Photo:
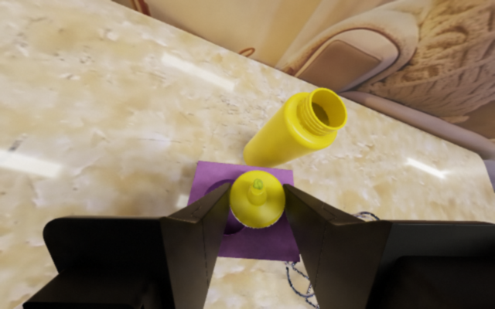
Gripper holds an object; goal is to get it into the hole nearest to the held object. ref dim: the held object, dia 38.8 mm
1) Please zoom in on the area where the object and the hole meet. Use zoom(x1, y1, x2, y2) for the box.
zoom(180, 100, 360, 280)
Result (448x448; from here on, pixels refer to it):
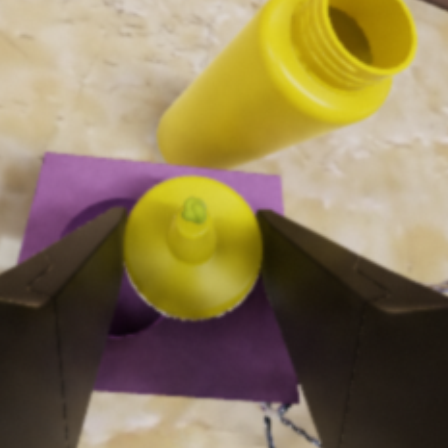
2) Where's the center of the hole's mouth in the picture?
(119, 262)
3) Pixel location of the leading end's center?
(191, 250)
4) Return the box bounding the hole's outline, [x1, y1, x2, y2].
[51, 197, 186, 337]
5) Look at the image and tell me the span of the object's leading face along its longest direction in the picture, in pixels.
132 px
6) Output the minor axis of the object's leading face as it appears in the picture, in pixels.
127 px
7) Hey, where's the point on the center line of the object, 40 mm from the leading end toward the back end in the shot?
(193, 216)
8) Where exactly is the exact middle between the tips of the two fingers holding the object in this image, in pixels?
(184, 225)
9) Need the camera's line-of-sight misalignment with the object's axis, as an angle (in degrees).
10°
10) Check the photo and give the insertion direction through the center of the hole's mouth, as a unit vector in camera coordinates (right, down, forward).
[-0.10, 0.46, 0.88]
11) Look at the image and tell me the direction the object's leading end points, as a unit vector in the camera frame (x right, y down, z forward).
[0.05, 0.45, 0.89]
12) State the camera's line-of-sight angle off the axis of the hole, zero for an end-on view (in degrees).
9°
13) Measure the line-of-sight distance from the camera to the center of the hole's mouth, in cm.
12.6 cm
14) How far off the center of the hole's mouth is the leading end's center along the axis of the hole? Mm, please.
Hard to tell from nearly end-on: probably 2 to 16 mm. A side view would help.
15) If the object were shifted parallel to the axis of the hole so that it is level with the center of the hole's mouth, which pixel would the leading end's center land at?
(186, 256)
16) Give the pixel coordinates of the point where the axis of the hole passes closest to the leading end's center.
(119, 256)
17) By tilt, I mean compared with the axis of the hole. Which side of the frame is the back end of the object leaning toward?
Left
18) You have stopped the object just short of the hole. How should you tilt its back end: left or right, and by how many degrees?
Right, 8°
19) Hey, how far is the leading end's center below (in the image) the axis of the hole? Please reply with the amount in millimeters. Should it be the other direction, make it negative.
-2.1
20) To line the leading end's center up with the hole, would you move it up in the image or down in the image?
Down
